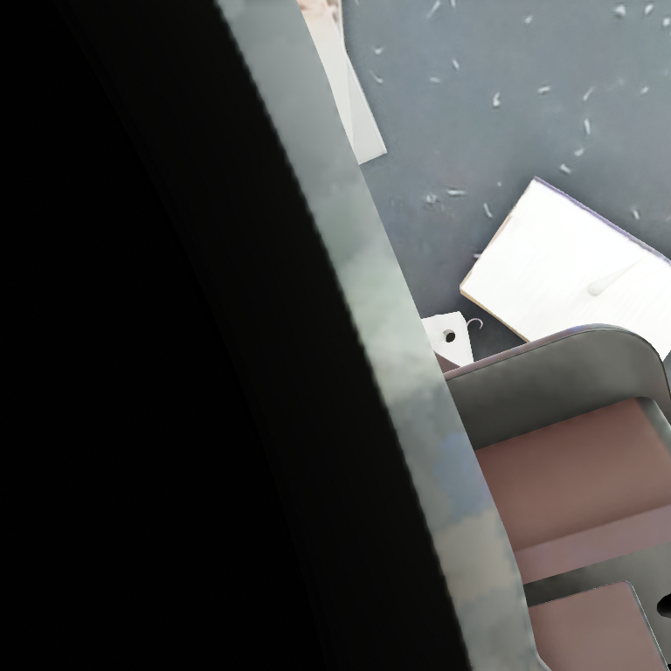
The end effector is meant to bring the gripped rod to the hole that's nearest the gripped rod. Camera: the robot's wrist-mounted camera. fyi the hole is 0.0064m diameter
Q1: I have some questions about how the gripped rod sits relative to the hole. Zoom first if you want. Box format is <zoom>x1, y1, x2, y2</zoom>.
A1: <zoom>360, 300, 460, 400</zoom>
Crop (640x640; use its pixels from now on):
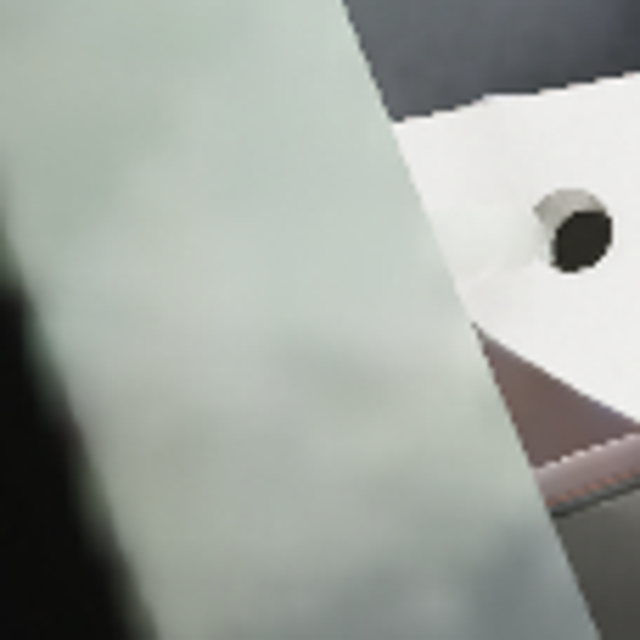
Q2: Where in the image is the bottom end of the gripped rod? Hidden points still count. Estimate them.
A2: (510, 237)
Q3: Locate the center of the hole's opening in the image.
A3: (570, 229)
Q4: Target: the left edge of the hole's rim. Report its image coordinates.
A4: (526, 230)
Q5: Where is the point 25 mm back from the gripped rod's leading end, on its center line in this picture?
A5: (484, 243)
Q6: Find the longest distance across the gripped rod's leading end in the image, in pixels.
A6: 68
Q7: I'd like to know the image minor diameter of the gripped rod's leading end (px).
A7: 67
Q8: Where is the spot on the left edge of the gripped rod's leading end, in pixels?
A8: (476, 238)
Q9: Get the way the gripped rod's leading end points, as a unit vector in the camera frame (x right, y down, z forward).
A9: [0.21, -0.02, 0.98]
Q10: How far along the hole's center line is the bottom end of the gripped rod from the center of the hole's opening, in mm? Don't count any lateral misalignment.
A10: Hard to tell when looking along the axis: about 0 to 12 mm. A look from the side would help.
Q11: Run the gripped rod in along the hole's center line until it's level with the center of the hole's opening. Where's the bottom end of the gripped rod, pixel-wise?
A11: (510, 238)
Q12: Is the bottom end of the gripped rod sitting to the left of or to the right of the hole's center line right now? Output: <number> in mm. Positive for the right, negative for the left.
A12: -4.4
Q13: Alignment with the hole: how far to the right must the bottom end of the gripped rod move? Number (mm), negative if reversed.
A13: 4.4
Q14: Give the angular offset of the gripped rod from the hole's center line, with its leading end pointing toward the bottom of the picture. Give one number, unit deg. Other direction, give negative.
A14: -6
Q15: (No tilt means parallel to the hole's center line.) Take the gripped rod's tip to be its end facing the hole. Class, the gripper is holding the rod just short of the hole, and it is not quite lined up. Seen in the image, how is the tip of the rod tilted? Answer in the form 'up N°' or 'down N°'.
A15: up 6°
